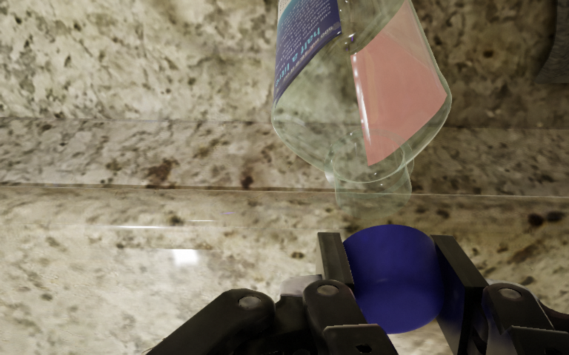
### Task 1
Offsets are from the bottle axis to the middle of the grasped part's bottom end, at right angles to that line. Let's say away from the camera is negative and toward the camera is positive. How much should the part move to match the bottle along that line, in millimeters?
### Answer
+8.0 mm
